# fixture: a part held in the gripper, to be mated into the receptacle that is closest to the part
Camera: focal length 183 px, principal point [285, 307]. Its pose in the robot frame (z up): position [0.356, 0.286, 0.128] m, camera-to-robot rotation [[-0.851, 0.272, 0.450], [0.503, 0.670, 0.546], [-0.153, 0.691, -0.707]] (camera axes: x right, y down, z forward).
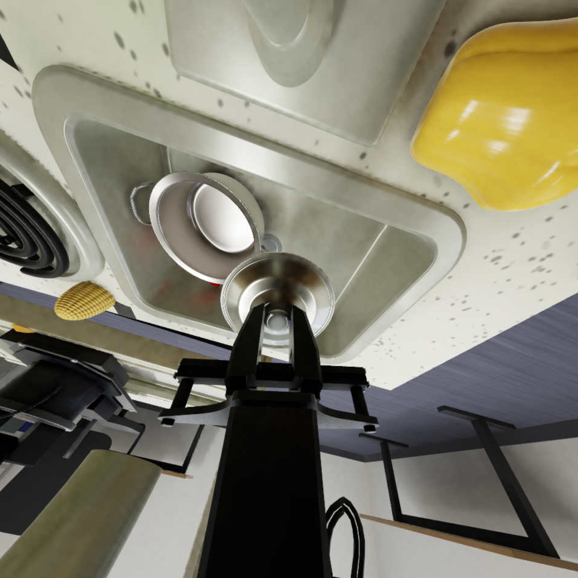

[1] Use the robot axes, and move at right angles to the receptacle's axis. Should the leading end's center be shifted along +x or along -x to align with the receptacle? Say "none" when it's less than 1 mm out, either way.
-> +x
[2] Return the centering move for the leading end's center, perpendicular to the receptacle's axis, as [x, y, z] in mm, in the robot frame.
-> [22.3, -17.8, 0.0]
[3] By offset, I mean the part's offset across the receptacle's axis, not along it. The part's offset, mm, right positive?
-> 28.0 mm
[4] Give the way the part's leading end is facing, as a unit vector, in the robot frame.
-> [0.23, 0.08, -0.97]
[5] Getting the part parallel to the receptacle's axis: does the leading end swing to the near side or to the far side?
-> Near side
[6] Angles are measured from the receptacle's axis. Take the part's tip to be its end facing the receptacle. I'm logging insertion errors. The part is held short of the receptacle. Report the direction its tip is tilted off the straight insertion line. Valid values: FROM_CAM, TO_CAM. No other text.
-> FROM_CAM
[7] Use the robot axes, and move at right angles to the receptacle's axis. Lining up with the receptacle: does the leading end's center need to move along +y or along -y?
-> -y
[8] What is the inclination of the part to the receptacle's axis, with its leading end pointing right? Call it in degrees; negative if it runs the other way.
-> -5
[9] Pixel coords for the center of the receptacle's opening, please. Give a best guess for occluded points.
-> [250, 284]
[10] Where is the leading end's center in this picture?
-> [278, 307]
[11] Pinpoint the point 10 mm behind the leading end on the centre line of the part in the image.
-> [277, 314]
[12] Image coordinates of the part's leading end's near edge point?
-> [299, 255]
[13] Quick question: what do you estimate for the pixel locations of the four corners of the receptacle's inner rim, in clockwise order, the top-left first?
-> [48, 101], [452, 245], [336, 362], [140, 306]
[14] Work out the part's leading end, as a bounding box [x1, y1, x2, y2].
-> [220, 251, 334, 347]
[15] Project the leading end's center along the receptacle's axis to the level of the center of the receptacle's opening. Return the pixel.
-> [282, 291]
